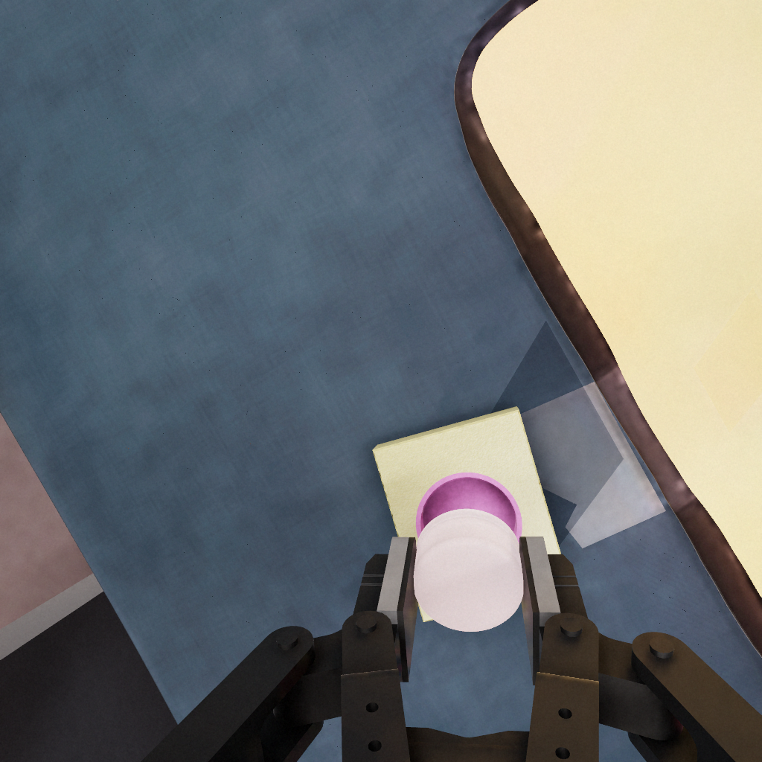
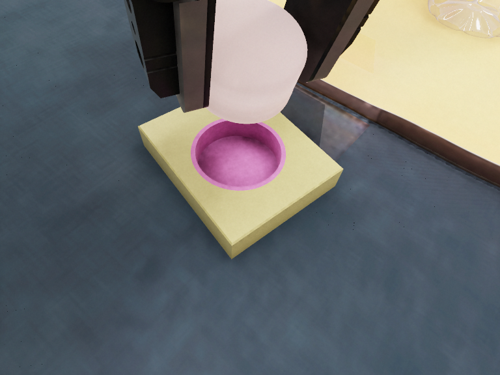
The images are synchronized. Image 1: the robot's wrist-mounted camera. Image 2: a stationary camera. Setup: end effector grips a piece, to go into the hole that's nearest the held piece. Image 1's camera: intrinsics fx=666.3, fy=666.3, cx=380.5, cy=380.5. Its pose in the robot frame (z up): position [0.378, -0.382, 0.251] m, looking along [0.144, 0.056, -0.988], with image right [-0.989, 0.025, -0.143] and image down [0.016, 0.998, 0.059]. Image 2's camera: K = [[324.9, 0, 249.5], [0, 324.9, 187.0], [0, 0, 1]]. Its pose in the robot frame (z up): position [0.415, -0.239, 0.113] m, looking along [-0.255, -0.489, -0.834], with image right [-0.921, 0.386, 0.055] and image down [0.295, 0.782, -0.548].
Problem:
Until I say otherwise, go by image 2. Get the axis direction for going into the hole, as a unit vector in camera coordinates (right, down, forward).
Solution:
[-0.06, 0.55, 0.83]
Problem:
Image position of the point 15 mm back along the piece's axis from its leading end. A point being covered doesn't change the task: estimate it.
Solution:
[250, 43]
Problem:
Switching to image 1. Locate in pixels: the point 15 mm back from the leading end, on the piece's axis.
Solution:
[467, 584]
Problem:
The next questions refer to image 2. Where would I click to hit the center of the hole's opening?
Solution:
[238, 150]
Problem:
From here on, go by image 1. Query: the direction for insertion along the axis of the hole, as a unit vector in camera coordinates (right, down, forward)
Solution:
[0.14, -0.06, 0.99]
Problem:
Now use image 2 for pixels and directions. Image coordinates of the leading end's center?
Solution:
[242, 78]
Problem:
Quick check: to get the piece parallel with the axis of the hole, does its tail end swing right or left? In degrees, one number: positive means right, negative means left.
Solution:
-7.0
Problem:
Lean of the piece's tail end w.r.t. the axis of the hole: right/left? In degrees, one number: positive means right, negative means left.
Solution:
7.0
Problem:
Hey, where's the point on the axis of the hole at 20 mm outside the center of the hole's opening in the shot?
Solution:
[240, 113]
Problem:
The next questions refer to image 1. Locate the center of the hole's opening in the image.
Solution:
[468, 524]
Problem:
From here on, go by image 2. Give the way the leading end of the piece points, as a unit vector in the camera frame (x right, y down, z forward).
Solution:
[-0.17, 0.32, 0.93]
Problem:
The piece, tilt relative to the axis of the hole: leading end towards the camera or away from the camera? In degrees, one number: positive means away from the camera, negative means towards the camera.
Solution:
14.2
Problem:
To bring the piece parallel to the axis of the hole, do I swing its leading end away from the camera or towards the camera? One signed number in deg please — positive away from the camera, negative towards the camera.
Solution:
-14.2
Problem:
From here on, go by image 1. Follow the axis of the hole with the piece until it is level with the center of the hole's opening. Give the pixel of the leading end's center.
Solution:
[469, 523]
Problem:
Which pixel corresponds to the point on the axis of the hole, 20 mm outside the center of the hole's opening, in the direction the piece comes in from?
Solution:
[467, 541]
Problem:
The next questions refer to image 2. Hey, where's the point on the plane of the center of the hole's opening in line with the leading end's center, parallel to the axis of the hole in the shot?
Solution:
[239, 150]
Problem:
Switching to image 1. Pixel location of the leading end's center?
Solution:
[467, 554]
